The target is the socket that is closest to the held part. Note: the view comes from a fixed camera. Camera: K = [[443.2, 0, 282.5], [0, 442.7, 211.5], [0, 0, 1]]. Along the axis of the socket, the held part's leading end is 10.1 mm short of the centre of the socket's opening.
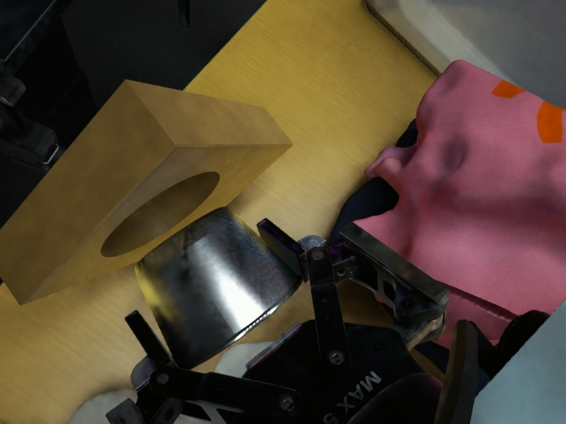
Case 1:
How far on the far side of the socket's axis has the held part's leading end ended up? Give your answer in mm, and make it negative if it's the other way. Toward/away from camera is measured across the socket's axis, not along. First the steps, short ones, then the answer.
Leading end at x=180, y=235, socket at x=163, y=215
Gap along the axis ≈ 10.1 mm
Pushed straight in, it lands at x=169, y=220
Its miss has a component of 7.7 px to the far side
Scale that way ≈ 0.48 px/mm
Offset = 7.7 / 0.48 = 16.0 mm
Final answer: 16.0
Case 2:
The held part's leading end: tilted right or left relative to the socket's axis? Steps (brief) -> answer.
Leading end at x=180, y=235
50 mm back along its center line: x=235, y=312
If it were straight, that would be at x=237, y=311
The difference has a component of 2.8 px left
At about 1.96 px/mm, that's 2.8 / 1.96 = 1.4 mm
Its rear end leans asin(1.4 / 50) = 2° that way, so its leading end points right
Final answer: right
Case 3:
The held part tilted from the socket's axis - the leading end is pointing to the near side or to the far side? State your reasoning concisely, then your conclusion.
If it were straight, the held part would be seen about 79° from end-on
It's seen about 85° from end-on
Its rear end leans 85 - 79 = 6° to the far side, so its leading end points to the near side
Final answer: near side
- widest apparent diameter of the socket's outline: 142 px
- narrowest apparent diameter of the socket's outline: 36 px
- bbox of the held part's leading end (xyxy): [133, 204, 225, 266]
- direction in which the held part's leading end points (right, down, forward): [-0.57, -0.82, 0.00]
